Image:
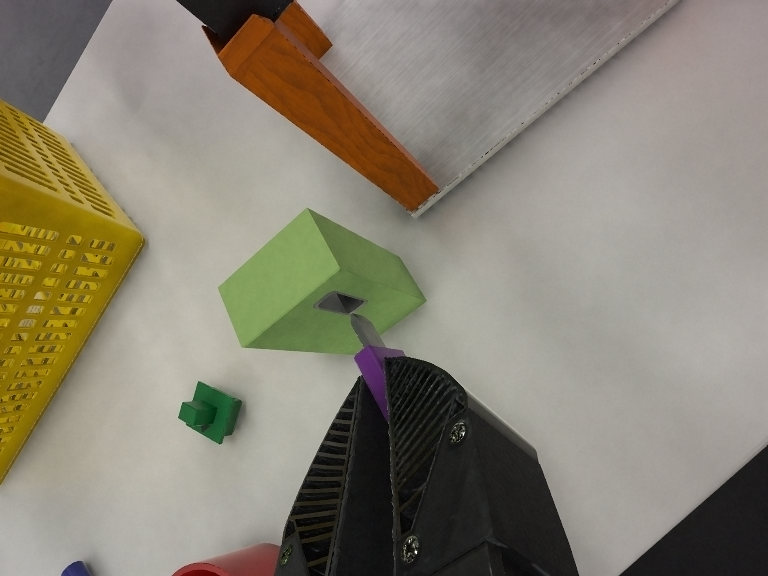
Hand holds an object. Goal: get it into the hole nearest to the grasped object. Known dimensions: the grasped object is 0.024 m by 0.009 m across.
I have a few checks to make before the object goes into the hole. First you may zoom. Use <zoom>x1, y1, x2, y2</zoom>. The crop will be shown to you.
<zoom>290, 230, 430, 370</zoom>
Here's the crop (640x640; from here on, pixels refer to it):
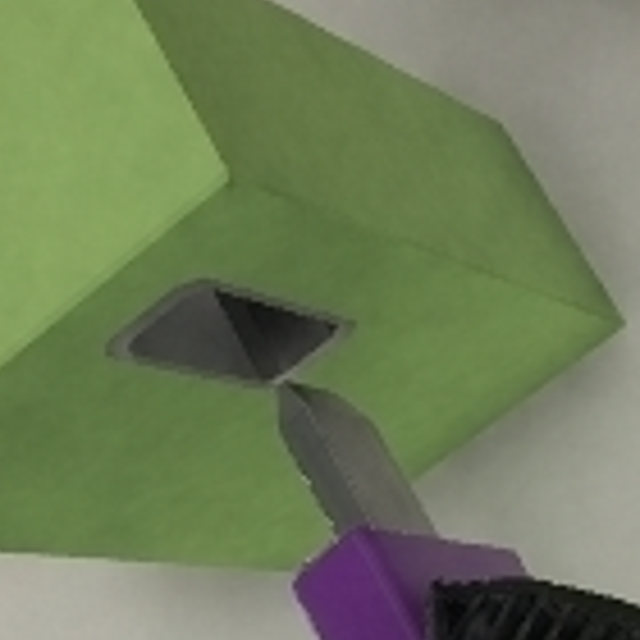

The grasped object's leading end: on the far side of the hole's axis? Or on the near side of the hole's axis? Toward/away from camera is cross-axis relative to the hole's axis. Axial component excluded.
Near side

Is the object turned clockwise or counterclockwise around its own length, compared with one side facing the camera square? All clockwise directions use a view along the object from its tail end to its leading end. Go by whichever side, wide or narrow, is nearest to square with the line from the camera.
Counterclockwise

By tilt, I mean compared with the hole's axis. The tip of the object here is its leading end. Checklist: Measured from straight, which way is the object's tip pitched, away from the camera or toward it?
The tip is pitched 6° away from the camera.

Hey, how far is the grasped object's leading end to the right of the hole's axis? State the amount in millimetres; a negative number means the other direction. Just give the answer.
3

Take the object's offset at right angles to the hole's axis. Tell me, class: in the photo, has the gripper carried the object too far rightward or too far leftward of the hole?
It has carried it too far rightward.

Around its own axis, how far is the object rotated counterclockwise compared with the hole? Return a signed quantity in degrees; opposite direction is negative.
3

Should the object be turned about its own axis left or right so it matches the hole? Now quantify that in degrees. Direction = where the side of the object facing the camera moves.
Right, 3°

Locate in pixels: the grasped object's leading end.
(305, 389)

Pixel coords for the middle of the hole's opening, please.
(237, 338)

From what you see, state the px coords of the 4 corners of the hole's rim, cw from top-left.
(117, 351), (199, 285), (345, 326), (270, 384)

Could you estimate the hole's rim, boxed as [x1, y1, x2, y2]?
[117, 285, 345, 384]

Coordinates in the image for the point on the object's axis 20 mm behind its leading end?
(413, 579)

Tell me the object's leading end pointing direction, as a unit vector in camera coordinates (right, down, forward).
[-0.47, -0.74, 0.48]

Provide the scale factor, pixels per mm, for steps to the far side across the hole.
4.6

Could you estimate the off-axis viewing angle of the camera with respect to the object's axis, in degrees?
62°

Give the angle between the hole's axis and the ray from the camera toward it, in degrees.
66°

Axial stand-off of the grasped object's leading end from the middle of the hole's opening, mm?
9 mm

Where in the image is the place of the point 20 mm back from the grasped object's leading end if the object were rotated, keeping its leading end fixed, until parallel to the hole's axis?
(412, 588)

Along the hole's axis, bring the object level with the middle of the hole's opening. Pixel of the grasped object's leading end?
(260, 306)
